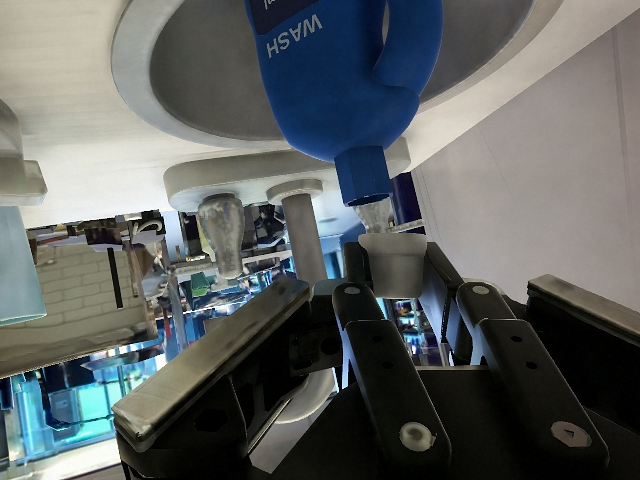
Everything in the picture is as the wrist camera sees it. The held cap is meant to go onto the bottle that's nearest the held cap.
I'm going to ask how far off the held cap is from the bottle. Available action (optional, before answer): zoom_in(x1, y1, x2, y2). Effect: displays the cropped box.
zoom_in(310, 150, 510, 350)
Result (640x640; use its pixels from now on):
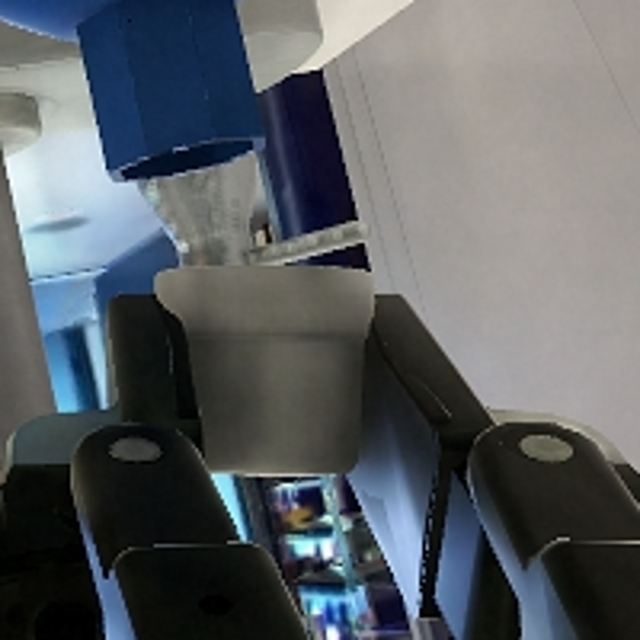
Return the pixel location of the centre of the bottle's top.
(188, 161)
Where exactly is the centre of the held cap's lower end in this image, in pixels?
(263, 273)
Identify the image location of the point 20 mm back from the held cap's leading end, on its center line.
(263, 444)
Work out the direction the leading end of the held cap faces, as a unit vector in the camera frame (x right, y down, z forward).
[0.01, -1.00, 0.07]
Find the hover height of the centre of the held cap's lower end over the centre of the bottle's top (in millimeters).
15.2 mm
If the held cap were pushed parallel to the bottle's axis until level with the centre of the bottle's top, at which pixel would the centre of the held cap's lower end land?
(234, 149)
